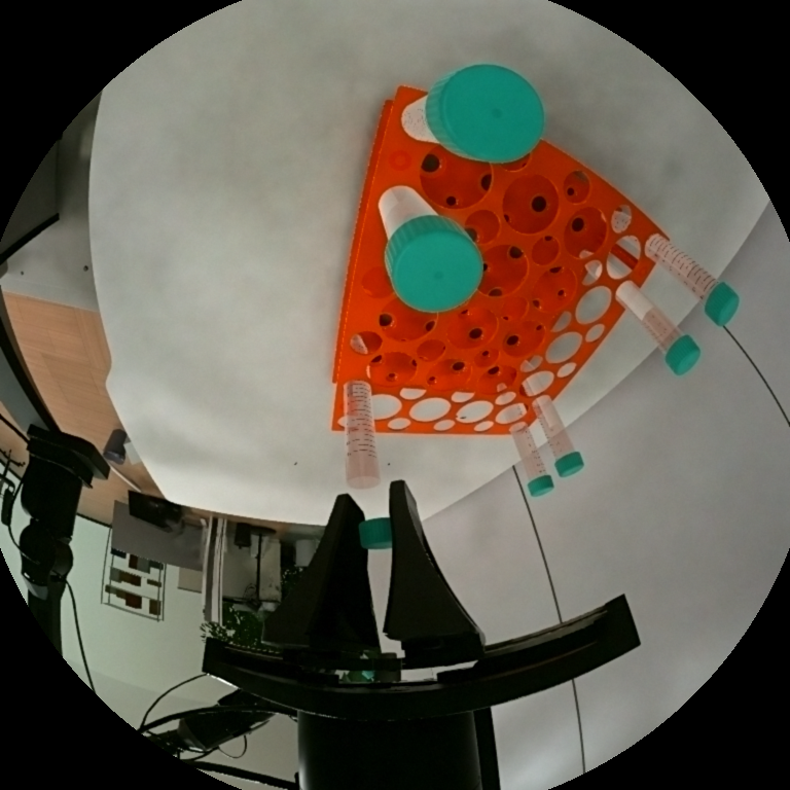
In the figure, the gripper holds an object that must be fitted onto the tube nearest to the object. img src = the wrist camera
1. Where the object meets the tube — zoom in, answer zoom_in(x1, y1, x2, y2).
zoom_in(310, 440, 440, 570)
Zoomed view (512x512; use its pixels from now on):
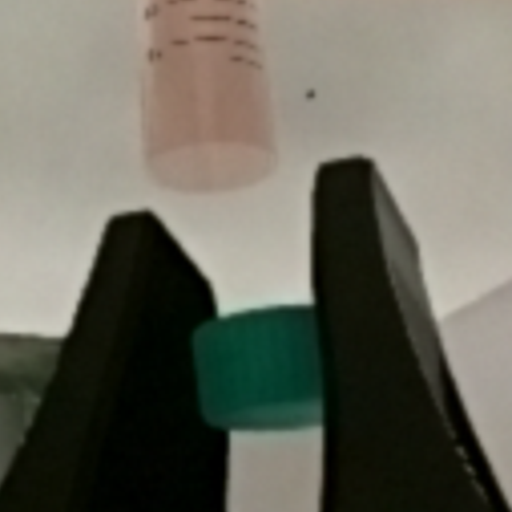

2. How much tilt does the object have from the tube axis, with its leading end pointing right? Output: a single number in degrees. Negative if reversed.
0

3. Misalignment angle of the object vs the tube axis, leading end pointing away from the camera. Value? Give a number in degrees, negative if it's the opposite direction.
1

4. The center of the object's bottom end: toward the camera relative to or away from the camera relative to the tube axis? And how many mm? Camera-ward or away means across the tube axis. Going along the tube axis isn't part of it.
Toward, 0.7 mm

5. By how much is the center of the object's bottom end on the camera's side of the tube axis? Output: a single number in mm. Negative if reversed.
0.7

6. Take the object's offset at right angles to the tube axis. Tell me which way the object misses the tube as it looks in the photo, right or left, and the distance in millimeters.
Right, 6.8 millimeters

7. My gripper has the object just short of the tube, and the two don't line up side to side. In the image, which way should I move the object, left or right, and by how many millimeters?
Left, 6.8 mm
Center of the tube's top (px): [211, 170]
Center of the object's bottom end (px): [281, 329]
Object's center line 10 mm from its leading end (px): [290, 411]
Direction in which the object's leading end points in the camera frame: [-0.12, -0.76, 0.64]
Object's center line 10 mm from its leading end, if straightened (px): [290, 411]
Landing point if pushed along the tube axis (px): [265, 164]
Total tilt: 1 degree
